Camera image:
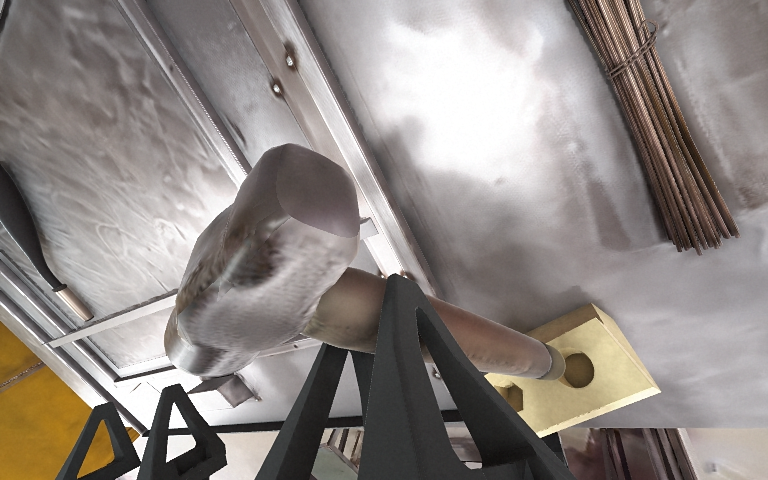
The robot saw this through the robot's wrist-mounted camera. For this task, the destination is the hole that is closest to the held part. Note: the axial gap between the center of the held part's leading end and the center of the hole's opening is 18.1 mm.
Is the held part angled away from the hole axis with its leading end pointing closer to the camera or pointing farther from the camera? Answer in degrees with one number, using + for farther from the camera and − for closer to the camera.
2
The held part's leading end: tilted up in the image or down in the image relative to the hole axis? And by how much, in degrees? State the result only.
Up, 2°
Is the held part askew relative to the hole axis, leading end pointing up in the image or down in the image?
Up
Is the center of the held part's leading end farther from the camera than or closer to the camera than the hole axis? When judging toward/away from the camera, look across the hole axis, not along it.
Farther
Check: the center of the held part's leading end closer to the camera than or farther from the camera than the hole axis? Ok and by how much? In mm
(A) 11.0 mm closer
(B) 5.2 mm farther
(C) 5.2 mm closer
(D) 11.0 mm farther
D
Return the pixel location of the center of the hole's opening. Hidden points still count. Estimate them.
(571, 367)
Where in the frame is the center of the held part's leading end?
(547, 362)
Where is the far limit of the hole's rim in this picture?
(551, 358)
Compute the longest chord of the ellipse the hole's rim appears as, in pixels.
46 px
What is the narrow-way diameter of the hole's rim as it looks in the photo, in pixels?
37 px
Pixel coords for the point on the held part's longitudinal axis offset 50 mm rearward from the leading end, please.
(522, 355)
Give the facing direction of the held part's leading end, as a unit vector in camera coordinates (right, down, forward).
[0.71, 0.36, 0.60]
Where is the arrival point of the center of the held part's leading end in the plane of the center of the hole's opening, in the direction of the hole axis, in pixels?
(555, 365)
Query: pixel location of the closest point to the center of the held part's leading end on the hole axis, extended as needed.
(564, 363)
